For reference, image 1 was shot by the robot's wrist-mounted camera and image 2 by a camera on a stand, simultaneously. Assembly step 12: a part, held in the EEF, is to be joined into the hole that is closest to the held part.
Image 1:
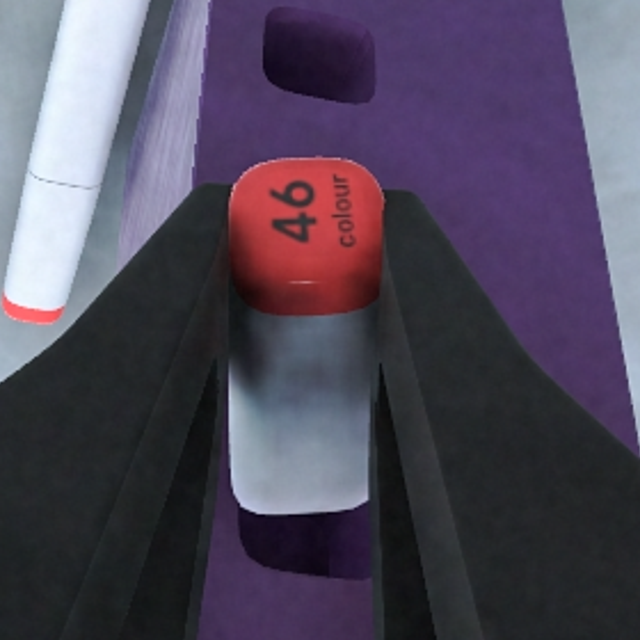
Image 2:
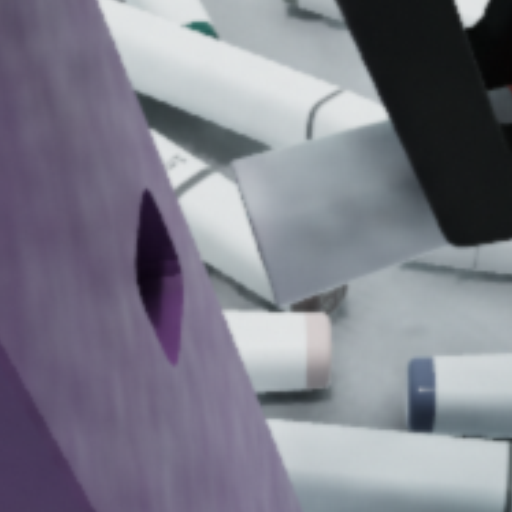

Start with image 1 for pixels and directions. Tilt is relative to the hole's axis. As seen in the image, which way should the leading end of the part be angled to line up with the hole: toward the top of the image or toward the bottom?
top
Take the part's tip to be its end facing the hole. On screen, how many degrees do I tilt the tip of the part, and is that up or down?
2.3°, up
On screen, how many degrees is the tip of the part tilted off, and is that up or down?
2.3°, down
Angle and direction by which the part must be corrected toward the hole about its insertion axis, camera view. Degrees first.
4.6° clockwise
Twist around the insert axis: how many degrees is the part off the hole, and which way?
4.6°, counterclockwise
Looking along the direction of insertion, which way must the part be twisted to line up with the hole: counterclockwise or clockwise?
clockwise
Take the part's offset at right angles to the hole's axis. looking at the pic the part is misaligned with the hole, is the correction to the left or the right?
to the right
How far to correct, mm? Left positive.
-4.4 mm
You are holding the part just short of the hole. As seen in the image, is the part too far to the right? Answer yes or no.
No
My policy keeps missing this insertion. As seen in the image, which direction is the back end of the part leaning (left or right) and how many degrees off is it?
Left, 14.7 degrees
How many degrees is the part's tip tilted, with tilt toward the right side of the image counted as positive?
14.7°
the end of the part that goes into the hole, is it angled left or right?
right
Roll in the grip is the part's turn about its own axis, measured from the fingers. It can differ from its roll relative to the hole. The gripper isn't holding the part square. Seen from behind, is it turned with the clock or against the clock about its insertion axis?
It's turned against the clock.
